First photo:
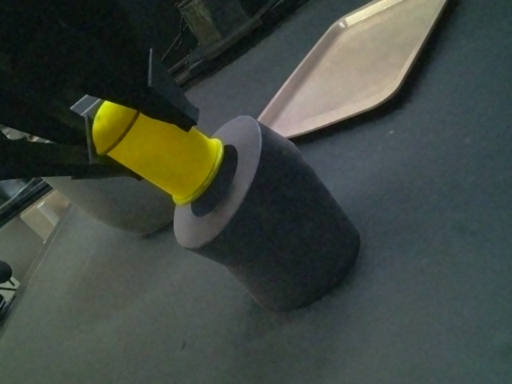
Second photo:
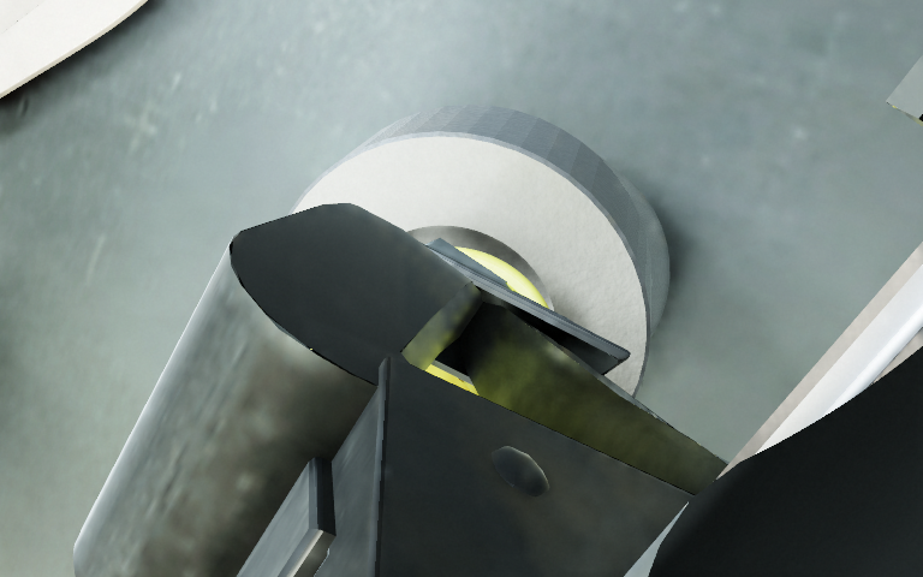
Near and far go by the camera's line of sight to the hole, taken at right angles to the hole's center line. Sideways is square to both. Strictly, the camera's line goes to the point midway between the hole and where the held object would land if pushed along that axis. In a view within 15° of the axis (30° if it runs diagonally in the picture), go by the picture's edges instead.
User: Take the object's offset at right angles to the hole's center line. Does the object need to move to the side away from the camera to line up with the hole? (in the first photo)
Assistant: Yes
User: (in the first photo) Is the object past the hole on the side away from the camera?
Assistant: No
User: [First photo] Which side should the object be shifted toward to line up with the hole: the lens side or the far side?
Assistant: the far side
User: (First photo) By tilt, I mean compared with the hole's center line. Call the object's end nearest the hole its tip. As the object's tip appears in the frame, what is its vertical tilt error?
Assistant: Tip tilted down
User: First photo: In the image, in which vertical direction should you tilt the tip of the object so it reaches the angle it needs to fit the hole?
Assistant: Up
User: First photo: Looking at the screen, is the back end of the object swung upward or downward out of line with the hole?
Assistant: upward
